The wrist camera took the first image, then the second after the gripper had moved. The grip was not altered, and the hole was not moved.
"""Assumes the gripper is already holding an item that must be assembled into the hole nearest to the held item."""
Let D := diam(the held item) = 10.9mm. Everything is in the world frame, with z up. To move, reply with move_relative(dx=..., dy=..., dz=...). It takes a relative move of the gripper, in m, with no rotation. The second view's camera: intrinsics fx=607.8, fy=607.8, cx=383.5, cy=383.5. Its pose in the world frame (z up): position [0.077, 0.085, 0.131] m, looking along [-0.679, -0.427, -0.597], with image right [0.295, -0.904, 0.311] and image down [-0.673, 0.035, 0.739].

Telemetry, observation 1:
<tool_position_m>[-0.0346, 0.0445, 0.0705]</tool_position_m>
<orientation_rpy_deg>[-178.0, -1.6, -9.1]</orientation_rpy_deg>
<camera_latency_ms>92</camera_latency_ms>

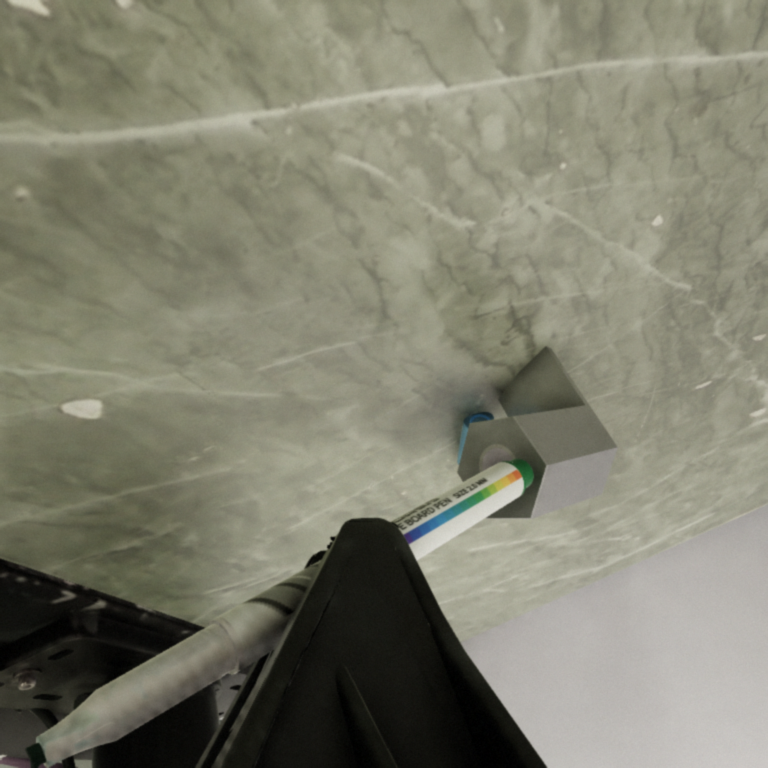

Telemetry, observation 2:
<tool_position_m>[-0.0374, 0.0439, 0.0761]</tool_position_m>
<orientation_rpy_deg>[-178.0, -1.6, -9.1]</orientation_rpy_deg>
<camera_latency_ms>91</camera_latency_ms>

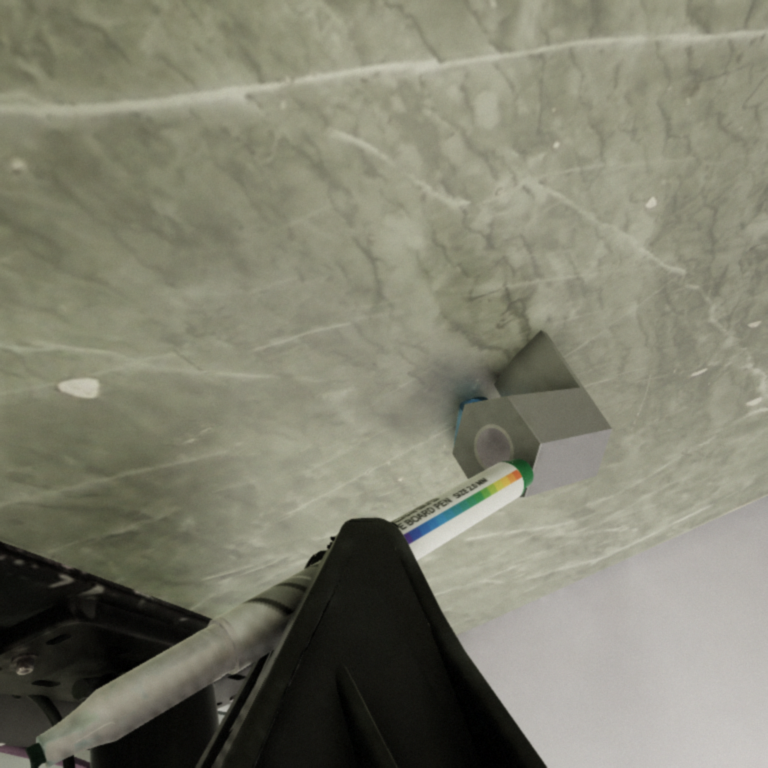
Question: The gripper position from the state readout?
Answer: [-0.0374, 0.0439, 0.0761]
